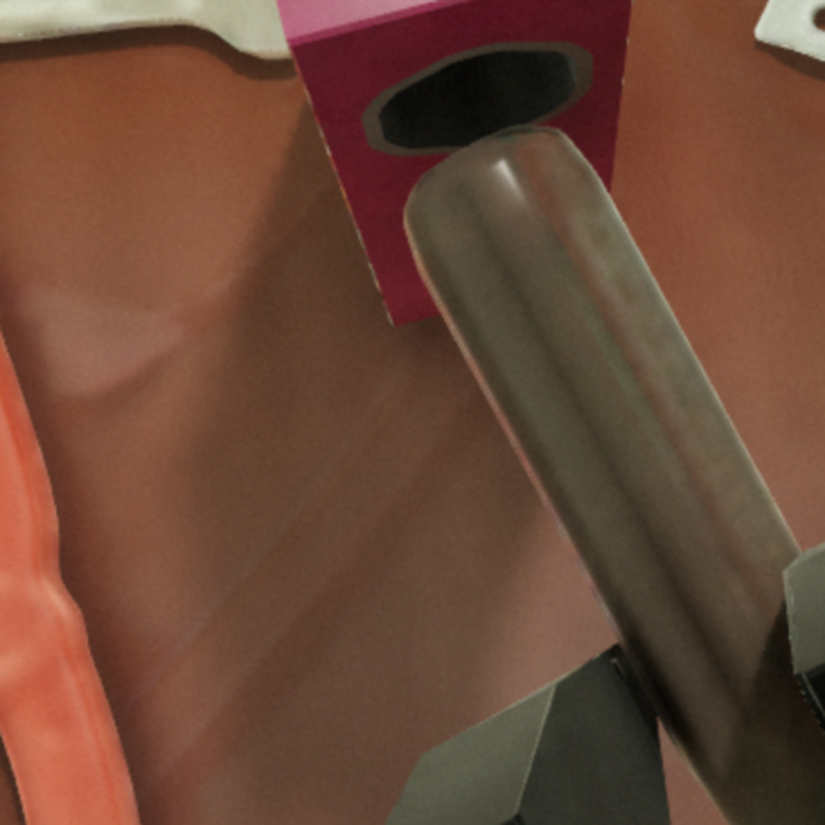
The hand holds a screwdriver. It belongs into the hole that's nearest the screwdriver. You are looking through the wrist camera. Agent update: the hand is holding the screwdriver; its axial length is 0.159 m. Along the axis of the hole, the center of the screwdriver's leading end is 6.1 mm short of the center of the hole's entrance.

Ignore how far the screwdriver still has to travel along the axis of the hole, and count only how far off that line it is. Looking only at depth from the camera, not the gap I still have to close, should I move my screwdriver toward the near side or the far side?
Toward the far side.
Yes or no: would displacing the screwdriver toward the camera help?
No
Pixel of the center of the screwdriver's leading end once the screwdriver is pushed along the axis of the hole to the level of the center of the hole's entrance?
(453, 97)
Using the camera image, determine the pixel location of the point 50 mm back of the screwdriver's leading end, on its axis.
(715, 609)
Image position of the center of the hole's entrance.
(479, 101)
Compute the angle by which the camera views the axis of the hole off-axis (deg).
67°
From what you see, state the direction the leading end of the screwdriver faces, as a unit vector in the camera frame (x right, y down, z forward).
[-0.48, -0.87, 0.15]
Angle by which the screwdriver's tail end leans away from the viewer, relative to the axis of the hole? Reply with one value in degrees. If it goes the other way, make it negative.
15
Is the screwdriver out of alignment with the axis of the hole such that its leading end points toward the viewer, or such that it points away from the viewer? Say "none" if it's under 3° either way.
Toward
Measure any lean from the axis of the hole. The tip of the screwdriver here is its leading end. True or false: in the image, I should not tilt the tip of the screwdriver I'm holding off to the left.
True
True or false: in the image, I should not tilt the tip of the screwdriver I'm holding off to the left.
True
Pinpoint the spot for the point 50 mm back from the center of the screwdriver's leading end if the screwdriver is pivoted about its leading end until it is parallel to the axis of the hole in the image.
(618, 668)
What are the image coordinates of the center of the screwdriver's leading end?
(468, 151)
